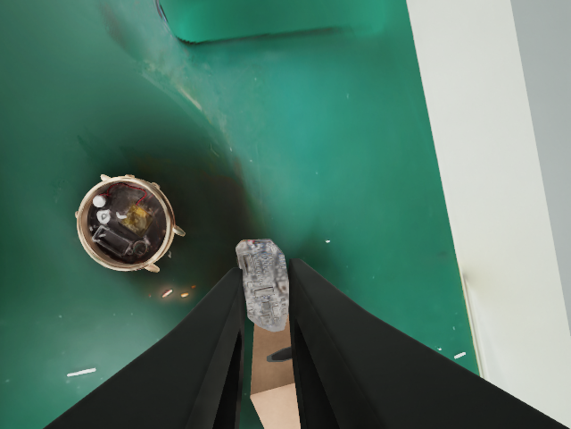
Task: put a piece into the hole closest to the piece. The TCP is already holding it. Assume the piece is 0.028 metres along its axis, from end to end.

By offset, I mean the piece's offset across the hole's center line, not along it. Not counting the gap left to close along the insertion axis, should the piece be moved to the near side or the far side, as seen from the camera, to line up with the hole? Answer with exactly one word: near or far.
far
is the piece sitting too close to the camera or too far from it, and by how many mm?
too close to the camera, 3.4 mm
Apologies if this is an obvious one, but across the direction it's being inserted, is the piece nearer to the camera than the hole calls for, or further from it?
nearer
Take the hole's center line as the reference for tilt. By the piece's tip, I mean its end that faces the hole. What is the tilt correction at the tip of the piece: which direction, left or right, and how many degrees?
Right, 6°
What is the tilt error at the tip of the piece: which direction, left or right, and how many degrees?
Left, 6°
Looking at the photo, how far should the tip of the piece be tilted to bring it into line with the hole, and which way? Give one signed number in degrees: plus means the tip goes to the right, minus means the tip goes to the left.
6°
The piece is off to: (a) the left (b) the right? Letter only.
a
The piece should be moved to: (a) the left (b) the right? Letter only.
b
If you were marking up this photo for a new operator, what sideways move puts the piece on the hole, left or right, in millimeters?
Right, 2.8 mm
